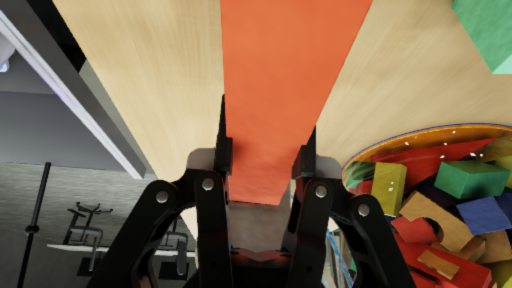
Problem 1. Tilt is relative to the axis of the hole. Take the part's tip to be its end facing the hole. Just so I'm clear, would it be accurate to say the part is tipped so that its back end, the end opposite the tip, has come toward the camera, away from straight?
No
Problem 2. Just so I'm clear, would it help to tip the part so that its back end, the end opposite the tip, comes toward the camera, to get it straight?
Yes
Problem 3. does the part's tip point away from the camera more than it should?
no
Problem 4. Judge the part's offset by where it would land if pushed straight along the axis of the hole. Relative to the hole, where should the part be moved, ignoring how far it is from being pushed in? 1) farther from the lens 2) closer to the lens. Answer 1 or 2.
1
